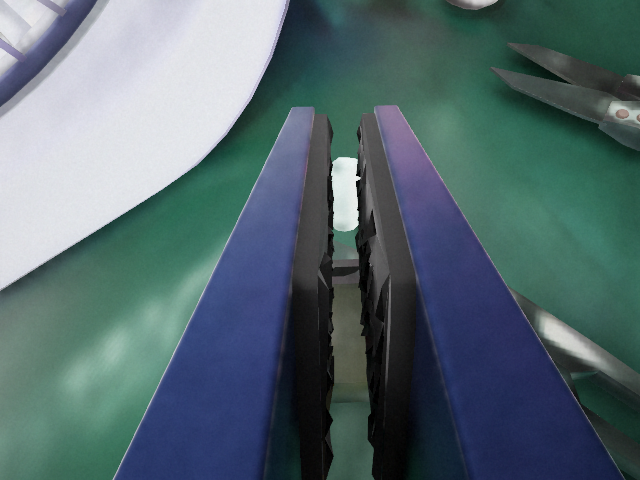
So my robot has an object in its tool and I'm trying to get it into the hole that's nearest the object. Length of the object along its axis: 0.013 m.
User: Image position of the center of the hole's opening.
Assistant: (345, 271)
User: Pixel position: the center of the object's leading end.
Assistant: (346, 229)
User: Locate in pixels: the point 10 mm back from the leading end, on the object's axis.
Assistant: (346, 176)
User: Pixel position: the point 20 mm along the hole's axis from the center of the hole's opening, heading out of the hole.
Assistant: (345, 164)
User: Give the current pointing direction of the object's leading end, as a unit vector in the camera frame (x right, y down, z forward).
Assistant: [0.02, 0.88, 0.47]
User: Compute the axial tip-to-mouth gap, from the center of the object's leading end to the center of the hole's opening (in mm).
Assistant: 7.5
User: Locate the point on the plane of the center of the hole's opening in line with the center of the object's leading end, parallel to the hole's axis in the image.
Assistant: (346, 266)
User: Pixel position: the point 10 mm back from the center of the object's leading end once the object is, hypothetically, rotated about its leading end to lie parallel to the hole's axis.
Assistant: (346, 175)
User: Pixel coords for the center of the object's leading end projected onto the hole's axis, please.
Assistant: (345, 233)
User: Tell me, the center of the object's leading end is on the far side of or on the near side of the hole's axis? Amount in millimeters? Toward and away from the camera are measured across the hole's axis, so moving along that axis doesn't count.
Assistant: 1.8 mm to the far side
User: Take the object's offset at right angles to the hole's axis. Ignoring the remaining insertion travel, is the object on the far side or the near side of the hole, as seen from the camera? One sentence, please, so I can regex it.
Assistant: It is on the far side.
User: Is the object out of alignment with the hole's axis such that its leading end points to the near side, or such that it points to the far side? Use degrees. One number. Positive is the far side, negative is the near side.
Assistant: +1
